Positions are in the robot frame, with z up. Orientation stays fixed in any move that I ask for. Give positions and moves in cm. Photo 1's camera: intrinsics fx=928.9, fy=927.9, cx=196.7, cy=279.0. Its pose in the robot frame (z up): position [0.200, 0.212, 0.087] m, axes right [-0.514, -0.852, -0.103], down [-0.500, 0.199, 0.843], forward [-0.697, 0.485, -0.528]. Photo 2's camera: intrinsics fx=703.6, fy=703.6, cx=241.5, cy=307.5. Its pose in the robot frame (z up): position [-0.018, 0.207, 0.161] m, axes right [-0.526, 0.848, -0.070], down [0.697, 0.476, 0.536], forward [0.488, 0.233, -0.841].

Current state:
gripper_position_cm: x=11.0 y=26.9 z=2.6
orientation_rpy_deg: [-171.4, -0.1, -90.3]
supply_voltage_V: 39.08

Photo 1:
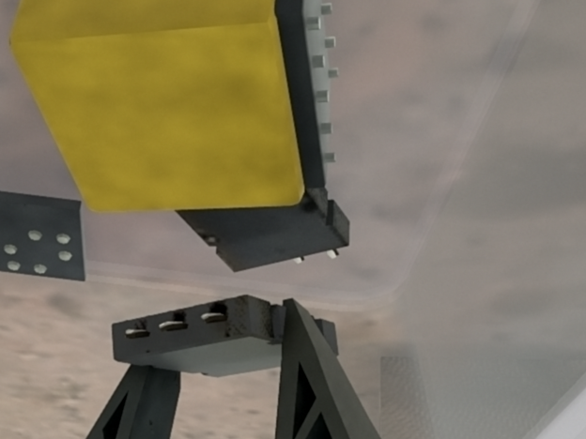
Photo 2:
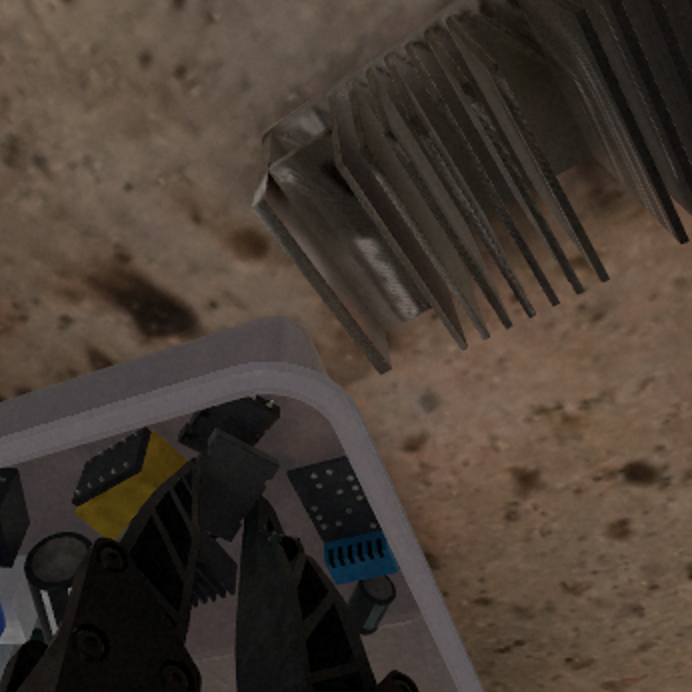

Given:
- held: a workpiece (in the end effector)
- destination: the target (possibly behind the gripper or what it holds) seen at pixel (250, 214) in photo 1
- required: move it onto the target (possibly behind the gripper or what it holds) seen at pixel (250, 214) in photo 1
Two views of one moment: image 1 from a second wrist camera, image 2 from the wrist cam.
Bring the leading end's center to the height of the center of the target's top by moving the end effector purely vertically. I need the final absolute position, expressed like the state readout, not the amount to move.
x=11.0 y=26.9 z=0.8
